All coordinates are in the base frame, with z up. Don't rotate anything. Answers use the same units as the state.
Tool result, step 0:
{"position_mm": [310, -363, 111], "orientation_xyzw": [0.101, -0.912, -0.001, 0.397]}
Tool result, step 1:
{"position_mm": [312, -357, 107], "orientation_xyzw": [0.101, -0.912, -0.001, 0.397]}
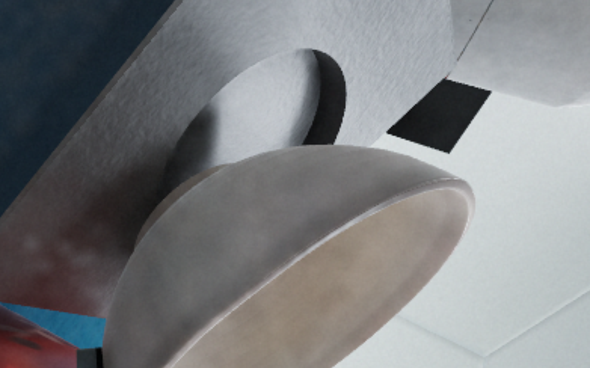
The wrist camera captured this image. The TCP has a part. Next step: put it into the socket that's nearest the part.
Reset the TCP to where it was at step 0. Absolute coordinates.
[310, -363, 111]
